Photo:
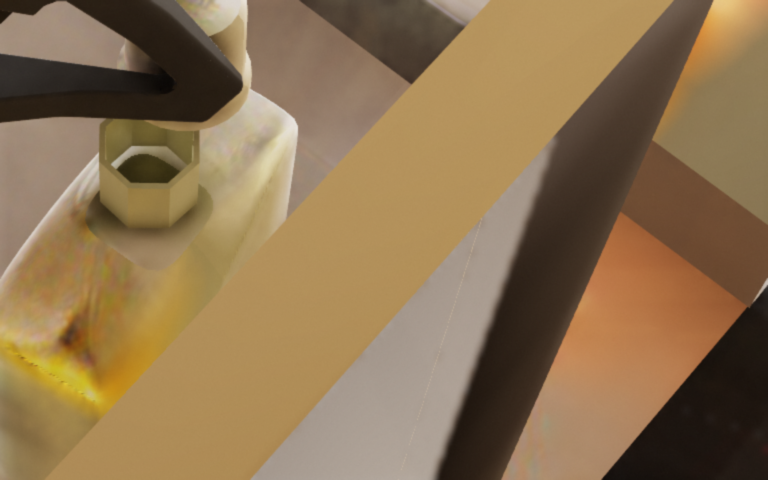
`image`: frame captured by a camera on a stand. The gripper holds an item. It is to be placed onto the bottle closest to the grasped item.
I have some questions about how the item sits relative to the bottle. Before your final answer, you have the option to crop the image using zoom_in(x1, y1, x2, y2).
zoom_in(80, 0, 340, 260)
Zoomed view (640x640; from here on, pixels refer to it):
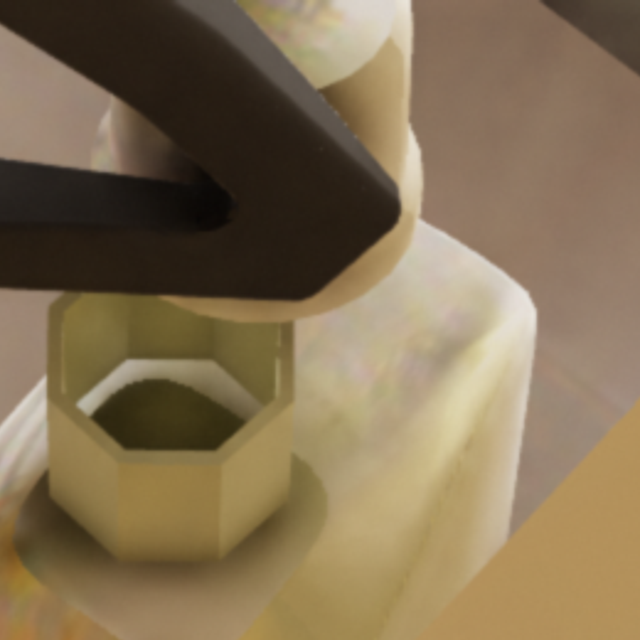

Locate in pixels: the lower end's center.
[255, 195]

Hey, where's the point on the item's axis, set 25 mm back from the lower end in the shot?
[264, 8]

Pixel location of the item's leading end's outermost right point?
[420, 202]

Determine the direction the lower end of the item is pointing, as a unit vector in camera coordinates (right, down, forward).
[-0.10, 0.60, 0.80]

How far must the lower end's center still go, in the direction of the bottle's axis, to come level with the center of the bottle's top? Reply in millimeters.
16.5 mm

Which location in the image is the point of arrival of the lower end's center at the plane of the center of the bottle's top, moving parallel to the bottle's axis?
[252, 279]

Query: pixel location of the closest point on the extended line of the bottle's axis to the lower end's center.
[172, 271]

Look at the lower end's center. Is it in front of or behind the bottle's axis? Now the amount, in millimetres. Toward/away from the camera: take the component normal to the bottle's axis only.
Behind, 8.0 mm

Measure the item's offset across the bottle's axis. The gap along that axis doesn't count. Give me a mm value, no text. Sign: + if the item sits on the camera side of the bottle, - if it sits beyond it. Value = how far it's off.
-8.0

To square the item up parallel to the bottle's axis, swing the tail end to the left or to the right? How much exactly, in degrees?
Left, 0.3°

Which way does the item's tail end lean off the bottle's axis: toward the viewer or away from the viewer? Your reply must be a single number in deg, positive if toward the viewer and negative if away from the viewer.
-12.3

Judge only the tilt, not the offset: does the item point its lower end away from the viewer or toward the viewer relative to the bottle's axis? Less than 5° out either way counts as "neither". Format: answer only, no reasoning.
Toward
